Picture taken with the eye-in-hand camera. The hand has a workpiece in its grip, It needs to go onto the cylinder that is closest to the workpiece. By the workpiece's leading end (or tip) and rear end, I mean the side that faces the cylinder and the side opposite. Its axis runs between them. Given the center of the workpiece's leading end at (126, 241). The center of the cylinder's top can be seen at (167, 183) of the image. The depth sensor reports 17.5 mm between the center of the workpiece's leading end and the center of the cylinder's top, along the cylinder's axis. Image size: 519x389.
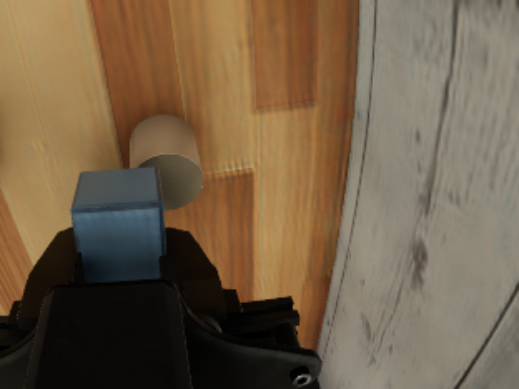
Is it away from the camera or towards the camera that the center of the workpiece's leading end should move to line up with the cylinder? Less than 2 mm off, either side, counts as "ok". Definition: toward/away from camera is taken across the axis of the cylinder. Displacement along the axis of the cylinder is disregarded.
Towards
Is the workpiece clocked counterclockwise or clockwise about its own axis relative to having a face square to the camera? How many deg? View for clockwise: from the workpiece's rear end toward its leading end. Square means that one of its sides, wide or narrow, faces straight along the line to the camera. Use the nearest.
Counterclockwise, 6°
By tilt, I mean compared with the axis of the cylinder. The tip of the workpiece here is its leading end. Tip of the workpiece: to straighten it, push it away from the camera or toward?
Toward
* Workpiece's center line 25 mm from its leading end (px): (125, 280)
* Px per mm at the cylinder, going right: 2.6
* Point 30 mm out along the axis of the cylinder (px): (173, 238)
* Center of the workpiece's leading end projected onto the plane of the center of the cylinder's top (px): (126, 210)
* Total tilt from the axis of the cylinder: 13°
